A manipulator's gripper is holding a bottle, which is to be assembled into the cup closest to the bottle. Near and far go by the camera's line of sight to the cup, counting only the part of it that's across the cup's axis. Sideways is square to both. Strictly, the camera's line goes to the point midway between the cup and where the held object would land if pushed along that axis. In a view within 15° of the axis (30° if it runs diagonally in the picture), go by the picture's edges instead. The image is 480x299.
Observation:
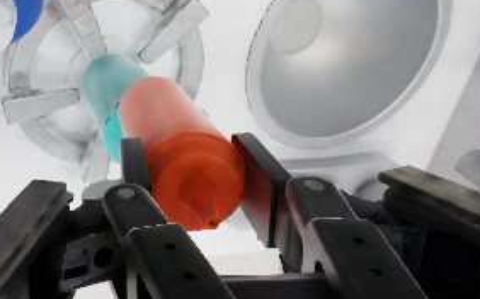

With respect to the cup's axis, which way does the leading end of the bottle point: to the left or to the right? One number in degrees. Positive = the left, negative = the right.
-4

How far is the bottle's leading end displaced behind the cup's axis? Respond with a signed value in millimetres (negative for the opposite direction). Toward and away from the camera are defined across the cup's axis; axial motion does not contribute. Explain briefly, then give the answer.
Leading end at (153, 110), cup at (147, 130)
Gap along the axis ≈ 7.6 mm
Pushed straight in, it lands at (147, 104)
Its miss has a component of 20.2 px toward the viewer
Scale that way ≈ 1.61 px/mm
Offset = 20.2 / 1.61 = 12.5 mm
Answer: -12.5

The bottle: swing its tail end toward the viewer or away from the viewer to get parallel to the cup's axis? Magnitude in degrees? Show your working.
Leading end at (153, 110)
50 mm back along its center line: (172, 145)
If it were straight, that would be at (199, 165)
The difference has a component of 28.1 px toward the viewer
At about 1.95 px/mm, that's 28.1 / 1.95 = 14.4 mm
Its tail end leans asin(14.4 / 50) = 17° that way, so its leading end points away from the viewer
Answer: 17° away

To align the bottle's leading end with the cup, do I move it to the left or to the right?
left

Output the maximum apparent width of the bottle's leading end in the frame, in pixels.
71

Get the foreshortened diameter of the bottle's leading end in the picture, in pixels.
67

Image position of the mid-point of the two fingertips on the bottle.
(184, 160)

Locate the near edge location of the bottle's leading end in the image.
(132, 83)

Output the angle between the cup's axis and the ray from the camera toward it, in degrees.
36

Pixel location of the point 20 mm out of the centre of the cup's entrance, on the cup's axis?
(162, 149)

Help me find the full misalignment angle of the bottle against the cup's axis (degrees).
17

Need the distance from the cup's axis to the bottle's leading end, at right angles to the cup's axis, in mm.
15.1
